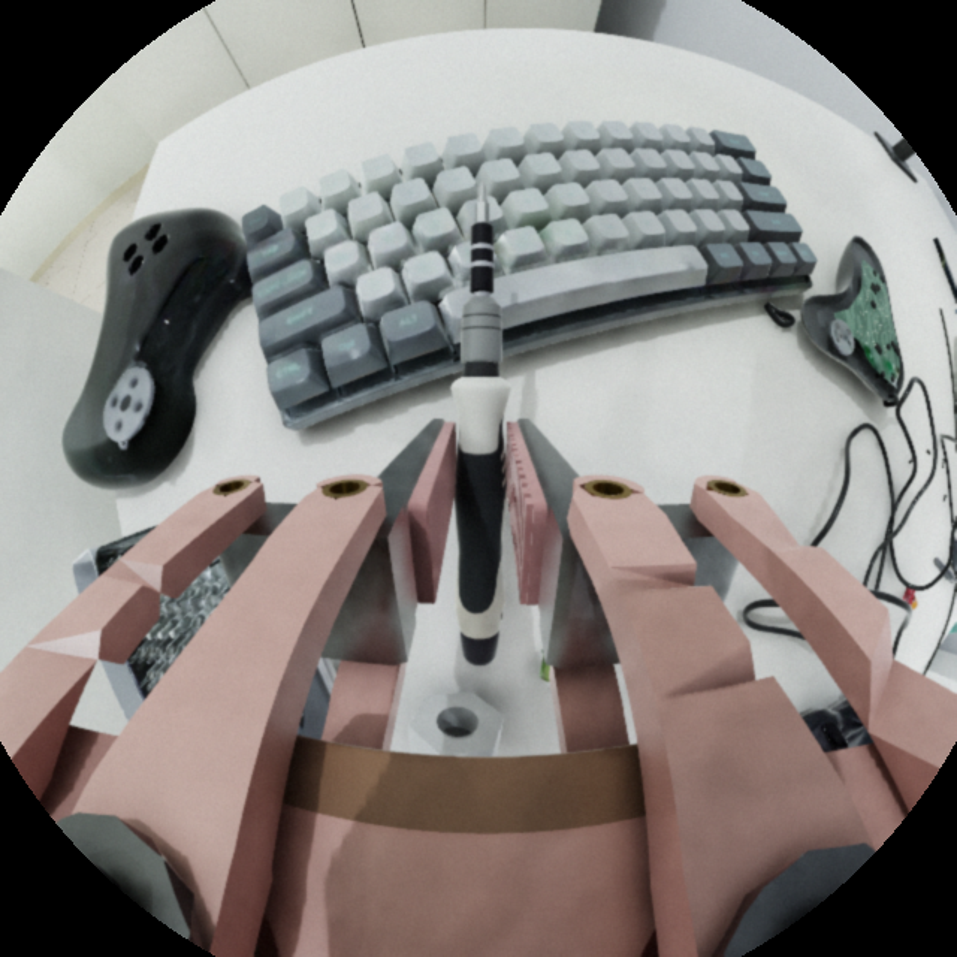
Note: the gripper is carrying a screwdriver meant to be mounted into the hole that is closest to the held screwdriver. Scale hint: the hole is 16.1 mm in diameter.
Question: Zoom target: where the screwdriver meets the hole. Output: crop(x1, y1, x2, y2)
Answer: crop(320, 550, 560, 790)
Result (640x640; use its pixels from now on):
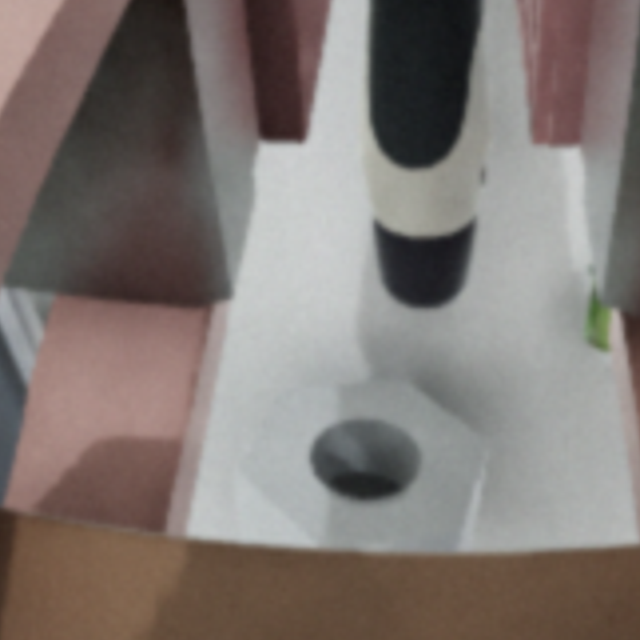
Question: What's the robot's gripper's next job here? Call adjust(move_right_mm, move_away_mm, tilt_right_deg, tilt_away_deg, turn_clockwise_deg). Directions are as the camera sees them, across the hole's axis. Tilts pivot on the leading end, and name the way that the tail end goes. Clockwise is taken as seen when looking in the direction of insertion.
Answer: adjust(-5.8, -8.2, 4, 1, 0)
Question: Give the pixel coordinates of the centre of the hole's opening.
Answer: (365, 457)
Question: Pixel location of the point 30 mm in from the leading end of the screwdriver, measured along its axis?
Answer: (425, 103)
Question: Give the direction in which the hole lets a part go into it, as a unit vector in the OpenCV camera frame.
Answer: [-0.08, 0.97, 0.21]
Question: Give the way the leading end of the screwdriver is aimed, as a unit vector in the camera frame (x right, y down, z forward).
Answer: [-0.01, 0.97, 0.23]
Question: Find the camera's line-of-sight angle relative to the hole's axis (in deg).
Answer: 40.6°
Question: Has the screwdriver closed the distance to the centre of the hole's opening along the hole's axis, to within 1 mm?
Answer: No
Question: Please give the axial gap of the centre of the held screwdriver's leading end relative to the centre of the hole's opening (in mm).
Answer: 26 mm
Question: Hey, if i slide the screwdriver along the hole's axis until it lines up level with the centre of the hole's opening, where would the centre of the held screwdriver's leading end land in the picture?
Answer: (409, 421)
